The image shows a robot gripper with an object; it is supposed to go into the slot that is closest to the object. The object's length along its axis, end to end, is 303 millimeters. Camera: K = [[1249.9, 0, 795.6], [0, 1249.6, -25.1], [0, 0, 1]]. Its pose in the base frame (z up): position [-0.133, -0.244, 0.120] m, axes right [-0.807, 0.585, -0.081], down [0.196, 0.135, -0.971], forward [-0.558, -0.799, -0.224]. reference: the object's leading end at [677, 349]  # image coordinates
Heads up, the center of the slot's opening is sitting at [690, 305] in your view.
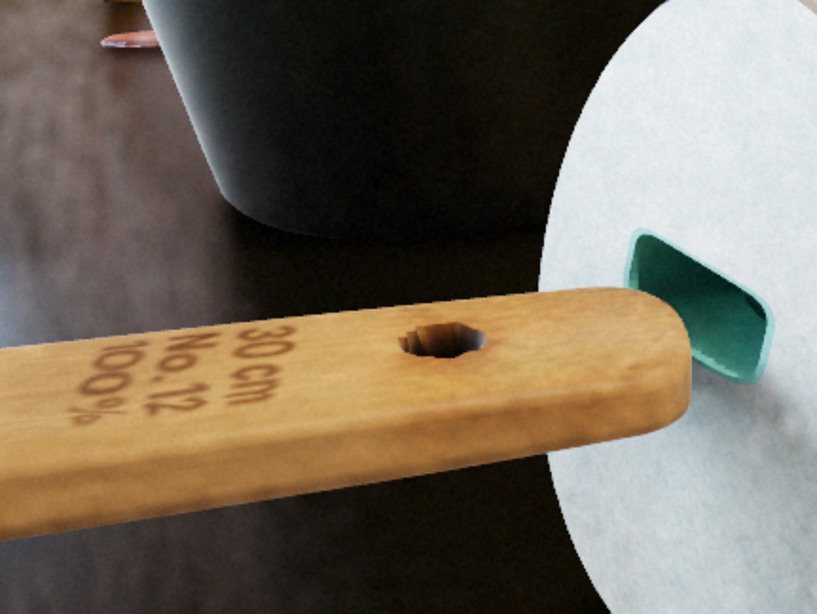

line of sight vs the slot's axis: 56 degrees
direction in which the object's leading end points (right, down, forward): [0.93, -0.01, 0.36]
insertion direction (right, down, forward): [0.78, 0.16, 0.60]
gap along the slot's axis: 2 mm
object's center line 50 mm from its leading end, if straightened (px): [32, 363]
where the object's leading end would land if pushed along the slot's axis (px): [695, 349]
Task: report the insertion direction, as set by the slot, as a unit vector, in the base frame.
[-0.93, 0.00, -0.36]
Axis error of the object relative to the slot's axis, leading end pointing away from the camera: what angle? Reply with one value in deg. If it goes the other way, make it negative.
-18
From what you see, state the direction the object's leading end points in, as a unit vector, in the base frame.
[-0.95, 0.26, -0.15]
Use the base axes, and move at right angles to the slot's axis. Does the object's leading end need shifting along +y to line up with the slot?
no
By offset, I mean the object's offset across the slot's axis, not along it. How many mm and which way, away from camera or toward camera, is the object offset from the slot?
1 mm toward the camera.
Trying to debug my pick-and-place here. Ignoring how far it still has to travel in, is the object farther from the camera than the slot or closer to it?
Closer
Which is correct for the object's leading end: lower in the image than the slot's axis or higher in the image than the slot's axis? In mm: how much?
lower, 4 mm
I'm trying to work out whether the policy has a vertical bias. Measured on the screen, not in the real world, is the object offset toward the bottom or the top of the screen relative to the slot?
Bottom
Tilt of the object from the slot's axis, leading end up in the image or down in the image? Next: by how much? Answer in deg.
up, 6 degrees
